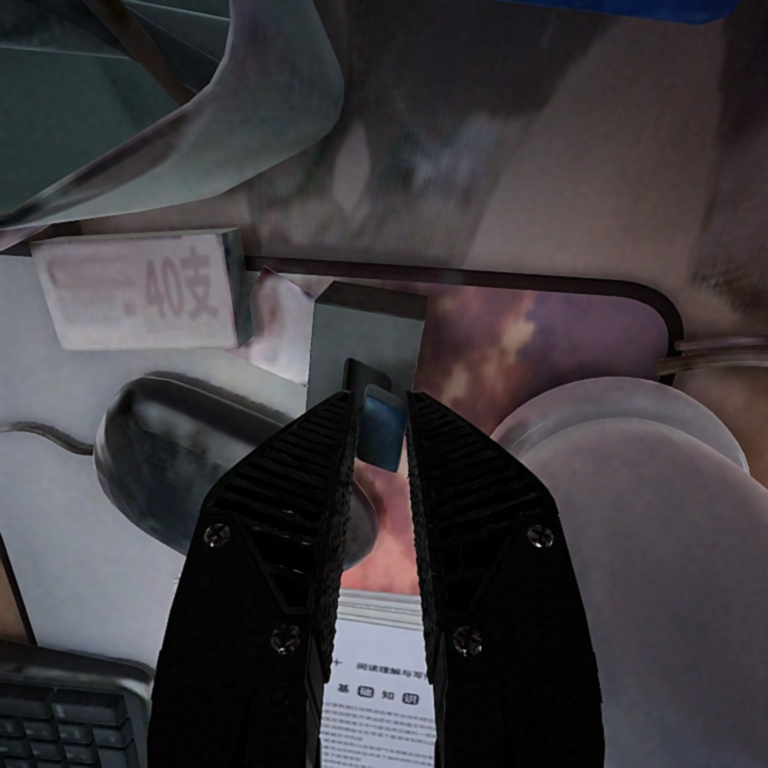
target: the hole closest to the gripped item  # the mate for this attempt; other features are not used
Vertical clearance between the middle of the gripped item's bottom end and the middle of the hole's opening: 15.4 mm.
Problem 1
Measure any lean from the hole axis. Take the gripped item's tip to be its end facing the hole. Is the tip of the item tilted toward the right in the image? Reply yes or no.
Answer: no
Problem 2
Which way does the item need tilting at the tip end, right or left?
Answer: Right
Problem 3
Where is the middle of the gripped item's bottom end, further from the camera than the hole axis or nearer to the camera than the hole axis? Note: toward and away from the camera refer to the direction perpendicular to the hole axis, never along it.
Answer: Nearer
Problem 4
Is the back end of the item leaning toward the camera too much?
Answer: Yes
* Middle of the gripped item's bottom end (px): x=382, y=418
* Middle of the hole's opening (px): x=366, y=396
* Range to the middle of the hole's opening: 16.0 cm
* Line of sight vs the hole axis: 27°
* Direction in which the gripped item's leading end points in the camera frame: [0.01, -0.23, 0.97]
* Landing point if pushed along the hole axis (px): x=387, y=396
